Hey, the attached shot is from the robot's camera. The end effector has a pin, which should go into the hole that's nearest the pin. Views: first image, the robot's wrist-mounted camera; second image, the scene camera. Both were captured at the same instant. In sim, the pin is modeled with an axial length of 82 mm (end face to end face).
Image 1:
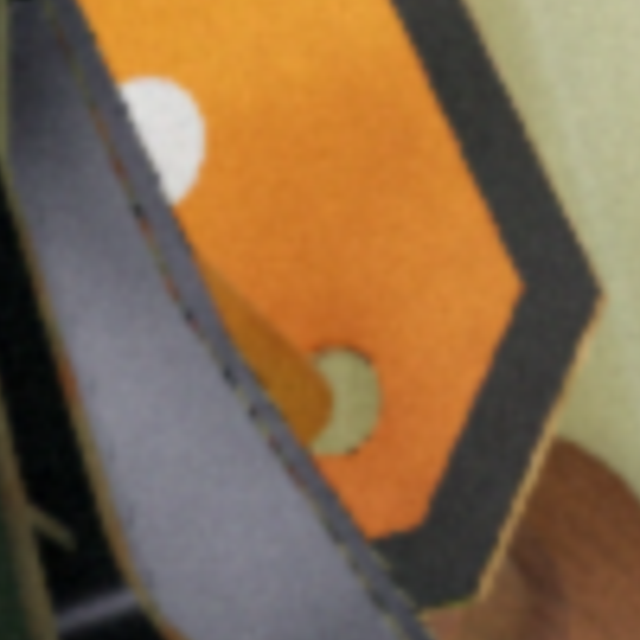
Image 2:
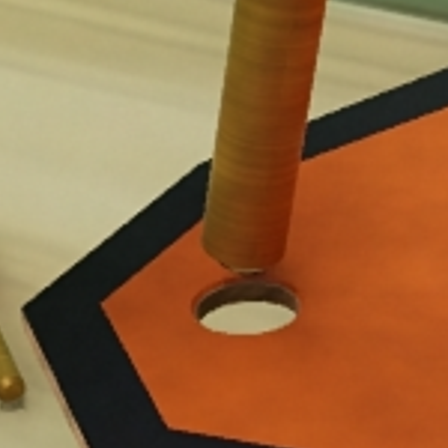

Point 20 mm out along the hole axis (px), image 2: (233, 112)
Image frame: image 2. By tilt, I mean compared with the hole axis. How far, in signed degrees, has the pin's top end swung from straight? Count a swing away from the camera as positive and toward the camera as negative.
-6°
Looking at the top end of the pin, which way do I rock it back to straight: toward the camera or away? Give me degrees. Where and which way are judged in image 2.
Away from the camera, 6°
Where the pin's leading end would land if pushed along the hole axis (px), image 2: (243, 292)
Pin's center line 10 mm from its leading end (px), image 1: (253, 368)
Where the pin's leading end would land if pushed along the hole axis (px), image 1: (317, 422)
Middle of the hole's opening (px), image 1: (331, 400)
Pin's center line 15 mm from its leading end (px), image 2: (262, 122)
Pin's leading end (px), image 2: (241, 257)
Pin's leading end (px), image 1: (301, 414)
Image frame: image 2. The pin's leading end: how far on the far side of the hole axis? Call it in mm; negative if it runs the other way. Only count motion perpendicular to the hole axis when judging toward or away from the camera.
2.3
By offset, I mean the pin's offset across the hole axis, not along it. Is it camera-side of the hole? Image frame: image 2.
No.
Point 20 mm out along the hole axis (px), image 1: (243, 351)
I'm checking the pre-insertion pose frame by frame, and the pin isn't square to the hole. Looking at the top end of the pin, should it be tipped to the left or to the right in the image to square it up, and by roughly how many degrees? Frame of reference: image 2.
To the left, about 11°
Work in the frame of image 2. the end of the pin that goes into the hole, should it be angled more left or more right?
right
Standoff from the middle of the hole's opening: 3.8 mm
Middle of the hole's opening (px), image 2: (247, 304)
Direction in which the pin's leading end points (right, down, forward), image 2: [-0.12, 0.84, 0.52]
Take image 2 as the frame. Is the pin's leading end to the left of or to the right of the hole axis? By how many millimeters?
0.3 mm left
